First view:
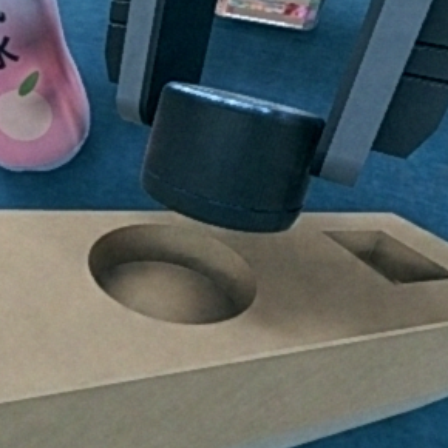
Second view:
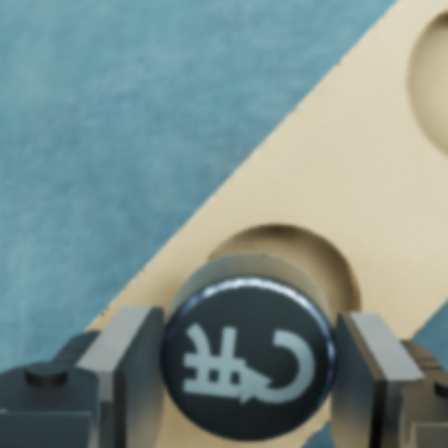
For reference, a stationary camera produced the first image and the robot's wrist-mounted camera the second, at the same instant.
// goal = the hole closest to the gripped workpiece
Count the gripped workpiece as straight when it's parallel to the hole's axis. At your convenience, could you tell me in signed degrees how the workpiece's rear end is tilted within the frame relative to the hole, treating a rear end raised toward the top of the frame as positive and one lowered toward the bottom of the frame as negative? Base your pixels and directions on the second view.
-2.9°
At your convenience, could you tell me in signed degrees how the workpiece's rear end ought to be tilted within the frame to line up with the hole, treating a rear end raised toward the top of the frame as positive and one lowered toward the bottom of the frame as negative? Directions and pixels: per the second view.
+2.9°
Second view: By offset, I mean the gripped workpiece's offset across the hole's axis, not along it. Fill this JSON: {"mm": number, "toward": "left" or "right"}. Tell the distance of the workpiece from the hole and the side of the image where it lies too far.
{"mm": 5.7, "toward": "left"}
